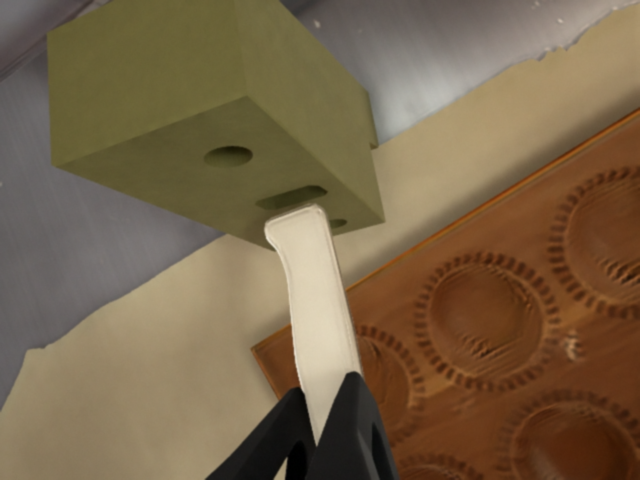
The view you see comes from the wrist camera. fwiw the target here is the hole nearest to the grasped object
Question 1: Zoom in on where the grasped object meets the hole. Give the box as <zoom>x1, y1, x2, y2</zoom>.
<zoom>210, 130, 500, 420</zoom>
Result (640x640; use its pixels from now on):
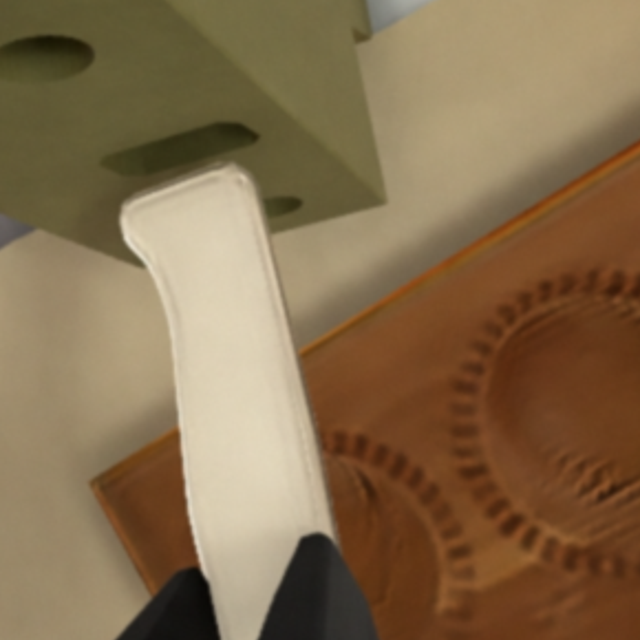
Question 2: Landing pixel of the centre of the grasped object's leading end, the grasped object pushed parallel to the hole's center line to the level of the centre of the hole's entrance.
(180, 149)
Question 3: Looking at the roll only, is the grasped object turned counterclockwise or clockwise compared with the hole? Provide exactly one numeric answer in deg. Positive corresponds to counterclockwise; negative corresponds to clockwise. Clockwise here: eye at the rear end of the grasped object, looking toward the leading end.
1
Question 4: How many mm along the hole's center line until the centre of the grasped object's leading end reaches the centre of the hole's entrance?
6 mm
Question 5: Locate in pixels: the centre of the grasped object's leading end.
(186, 183)
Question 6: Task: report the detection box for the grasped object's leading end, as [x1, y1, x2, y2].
[123, 156, 249, 208]
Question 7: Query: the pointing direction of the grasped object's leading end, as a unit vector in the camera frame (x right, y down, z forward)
[-0.20, -0.91, 0.36]
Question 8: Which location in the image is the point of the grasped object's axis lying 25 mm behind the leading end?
(216, 336)
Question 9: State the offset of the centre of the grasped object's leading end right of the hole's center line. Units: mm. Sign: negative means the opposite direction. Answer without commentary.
0
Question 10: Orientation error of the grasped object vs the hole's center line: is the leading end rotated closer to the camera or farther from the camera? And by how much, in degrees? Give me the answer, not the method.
6° farther
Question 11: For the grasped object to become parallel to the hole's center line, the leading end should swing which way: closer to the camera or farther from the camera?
closer
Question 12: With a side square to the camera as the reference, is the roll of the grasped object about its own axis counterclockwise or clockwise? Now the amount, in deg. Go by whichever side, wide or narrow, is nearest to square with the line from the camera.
21° counterclockwise
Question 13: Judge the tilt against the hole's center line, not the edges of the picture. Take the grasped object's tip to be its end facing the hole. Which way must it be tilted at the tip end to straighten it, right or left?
right
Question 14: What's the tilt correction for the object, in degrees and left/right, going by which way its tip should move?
2° right
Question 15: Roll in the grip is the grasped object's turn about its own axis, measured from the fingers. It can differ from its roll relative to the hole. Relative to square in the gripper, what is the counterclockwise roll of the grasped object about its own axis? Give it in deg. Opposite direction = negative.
-1
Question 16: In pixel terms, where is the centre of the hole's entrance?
(179, 150)
